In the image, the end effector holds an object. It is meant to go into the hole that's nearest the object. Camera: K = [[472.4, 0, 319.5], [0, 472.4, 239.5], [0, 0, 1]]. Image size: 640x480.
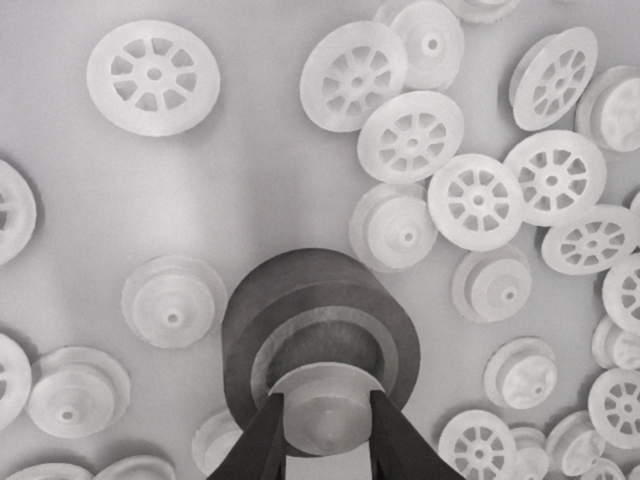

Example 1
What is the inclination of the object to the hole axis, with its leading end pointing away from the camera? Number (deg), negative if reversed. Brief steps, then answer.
Leading end at (326, 401)
10 mm back along its center line: (328, 438)
If it were straight, that would be at (337, 429)
The difference has a component of 6.1 px further from the camera
At about 3.61 px/mm, that's 6.1 / 3.61 = 1.7 mm
Its back end leans asin(1.7 / 10) = 10° that way, so its leading end points nearer to the camera
Answer: -10
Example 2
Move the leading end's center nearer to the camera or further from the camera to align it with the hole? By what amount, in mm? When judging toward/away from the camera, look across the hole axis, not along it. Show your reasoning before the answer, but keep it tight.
Leading end at (326, 401), hole at (326, 375)
Gap along the axis ≈ 7.9 mm
Pushed straight in, it lands at (319, 382)
Its miss has a component of 3.6 px further from the camera
Scale that way ≈ 3.29 px/mm
Offset = 3.6 / 3.29 = 1.1 mm
Answer: nearer, 1.1 mm
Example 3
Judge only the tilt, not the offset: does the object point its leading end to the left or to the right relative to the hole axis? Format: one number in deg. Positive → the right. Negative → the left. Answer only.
15
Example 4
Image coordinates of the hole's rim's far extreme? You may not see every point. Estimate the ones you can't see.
(344, 421)
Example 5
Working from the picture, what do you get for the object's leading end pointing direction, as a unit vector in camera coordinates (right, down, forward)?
[-0.02, -0.52, 0.85]
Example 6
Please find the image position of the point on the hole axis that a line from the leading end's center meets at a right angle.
(334, 393)
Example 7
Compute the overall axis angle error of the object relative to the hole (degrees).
18°
